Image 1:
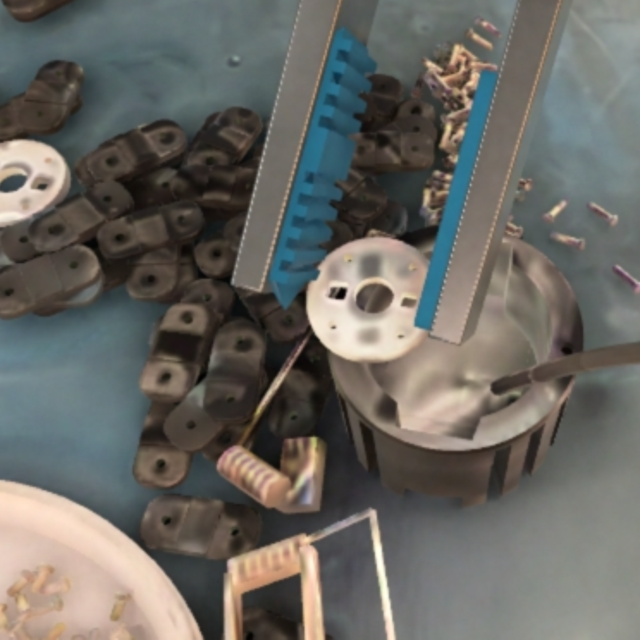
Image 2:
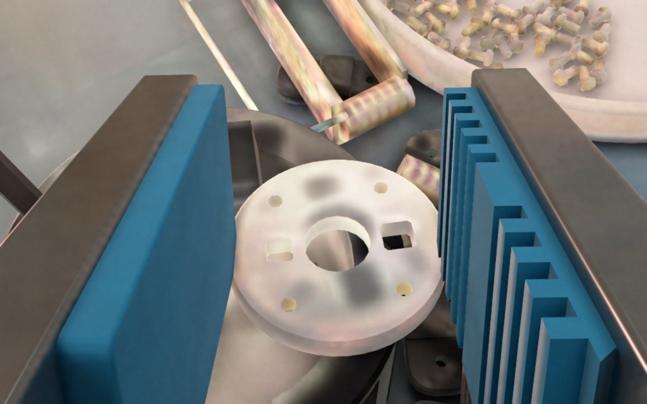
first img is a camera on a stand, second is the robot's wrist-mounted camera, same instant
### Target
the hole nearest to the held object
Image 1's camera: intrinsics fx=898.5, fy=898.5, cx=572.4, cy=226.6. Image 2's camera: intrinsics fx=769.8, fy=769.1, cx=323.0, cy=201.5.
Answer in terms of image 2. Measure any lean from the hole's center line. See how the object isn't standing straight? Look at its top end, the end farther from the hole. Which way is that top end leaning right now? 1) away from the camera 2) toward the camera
1
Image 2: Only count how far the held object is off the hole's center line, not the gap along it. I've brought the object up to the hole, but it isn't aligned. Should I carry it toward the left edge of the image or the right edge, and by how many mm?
The left edge, 16.7 mm
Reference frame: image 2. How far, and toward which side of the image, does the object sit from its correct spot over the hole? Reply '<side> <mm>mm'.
right 16.7mm
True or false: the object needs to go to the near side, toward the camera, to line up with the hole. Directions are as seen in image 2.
False
